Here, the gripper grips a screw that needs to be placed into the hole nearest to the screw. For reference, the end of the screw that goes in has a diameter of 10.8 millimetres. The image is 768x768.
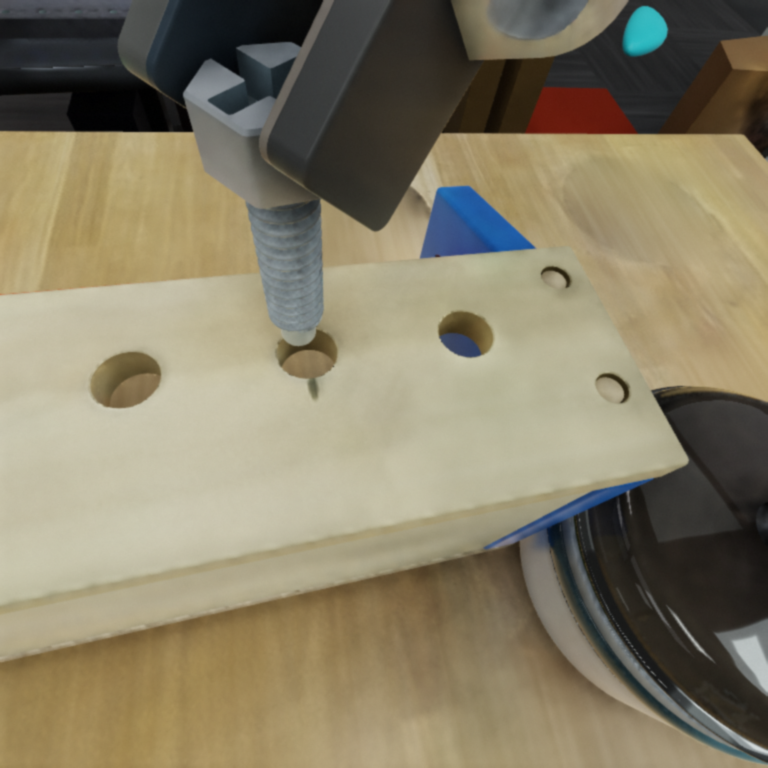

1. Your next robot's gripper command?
Move the screw 1.5 mm right and 1.6 mm away from the camera. Then guide it straight in.
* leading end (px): (298, 333)
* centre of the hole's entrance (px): (307, 351)
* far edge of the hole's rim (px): (305, 327)
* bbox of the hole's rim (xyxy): [276, 327, 337, 378]
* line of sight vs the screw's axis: 35°
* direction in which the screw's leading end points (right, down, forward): [-0.10, 0.47, 0.88]
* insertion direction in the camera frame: [-0.11, 0.48, 0.87]
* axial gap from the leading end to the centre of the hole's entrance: 10.2 mm
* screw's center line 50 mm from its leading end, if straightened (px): (275, 90)
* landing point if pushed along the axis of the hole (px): (301, 358)
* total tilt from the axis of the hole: 1°
